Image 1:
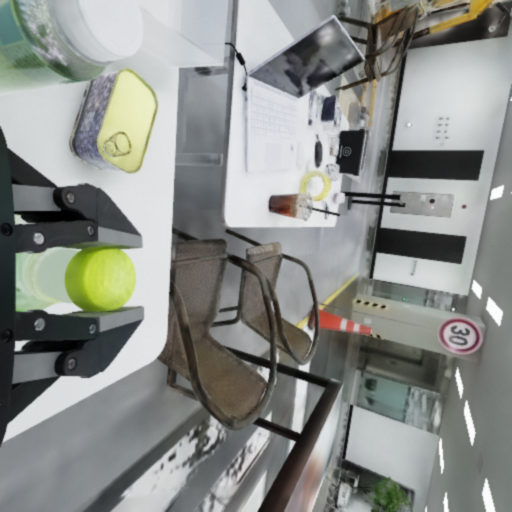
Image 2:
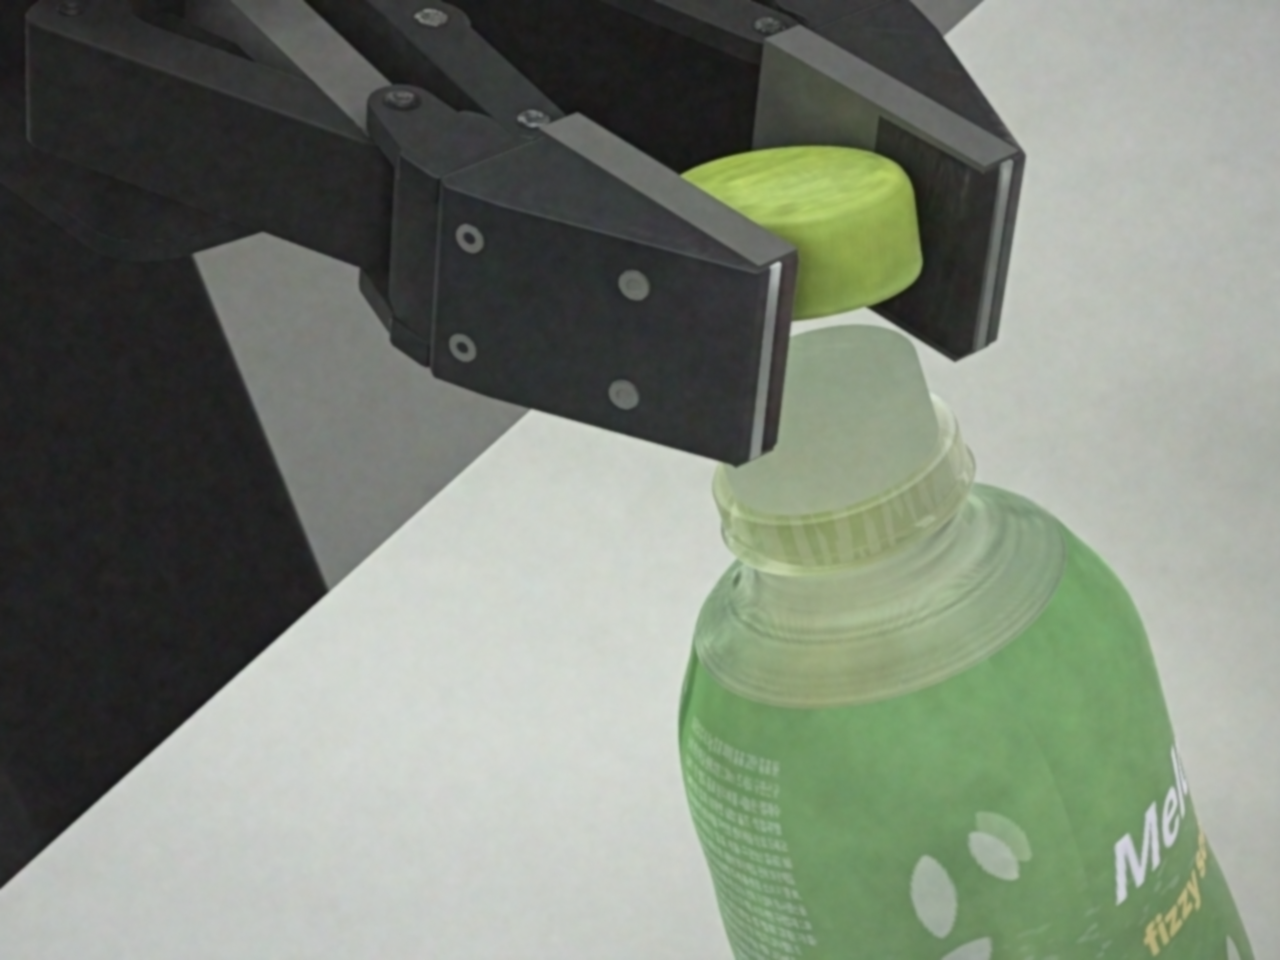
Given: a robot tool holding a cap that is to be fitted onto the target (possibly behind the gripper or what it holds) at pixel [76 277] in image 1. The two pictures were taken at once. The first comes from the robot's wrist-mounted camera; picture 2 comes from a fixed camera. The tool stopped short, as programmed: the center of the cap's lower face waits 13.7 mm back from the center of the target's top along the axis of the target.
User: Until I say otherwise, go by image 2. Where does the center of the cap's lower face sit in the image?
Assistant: (790, 277)
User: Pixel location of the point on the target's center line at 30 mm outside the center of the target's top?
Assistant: (740, 163)
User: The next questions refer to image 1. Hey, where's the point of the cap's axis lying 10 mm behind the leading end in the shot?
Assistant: (110, 278)
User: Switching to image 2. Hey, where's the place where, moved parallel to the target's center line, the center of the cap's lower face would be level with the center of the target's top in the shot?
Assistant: (821, 376)
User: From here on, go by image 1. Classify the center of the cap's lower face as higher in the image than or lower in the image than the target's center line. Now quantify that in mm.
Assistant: 1.6 mm higher
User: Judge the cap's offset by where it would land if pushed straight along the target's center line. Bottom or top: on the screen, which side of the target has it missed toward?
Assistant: top
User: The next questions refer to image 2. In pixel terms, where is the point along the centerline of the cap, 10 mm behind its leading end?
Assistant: (781, 196)
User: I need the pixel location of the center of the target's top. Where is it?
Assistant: (811, 383)
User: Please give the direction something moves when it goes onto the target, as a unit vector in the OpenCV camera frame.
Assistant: [0.29, 0.82, 0.49]
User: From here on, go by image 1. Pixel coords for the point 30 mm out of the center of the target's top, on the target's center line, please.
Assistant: (118, 289)
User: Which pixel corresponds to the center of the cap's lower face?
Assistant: (95, 279)
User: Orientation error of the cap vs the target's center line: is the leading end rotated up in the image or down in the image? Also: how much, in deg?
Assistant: 13° down
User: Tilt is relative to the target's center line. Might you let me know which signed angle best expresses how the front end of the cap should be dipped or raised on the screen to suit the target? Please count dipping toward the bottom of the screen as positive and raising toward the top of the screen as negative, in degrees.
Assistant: -13°
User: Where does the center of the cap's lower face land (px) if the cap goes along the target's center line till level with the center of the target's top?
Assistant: (77, 274)
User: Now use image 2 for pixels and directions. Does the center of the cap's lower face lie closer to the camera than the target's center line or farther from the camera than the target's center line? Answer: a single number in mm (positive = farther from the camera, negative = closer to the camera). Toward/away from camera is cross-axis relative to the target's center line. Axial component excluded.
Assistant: 0.9
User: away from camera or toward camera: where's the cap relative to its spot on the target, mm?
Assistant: away from camera, 0.9 mm
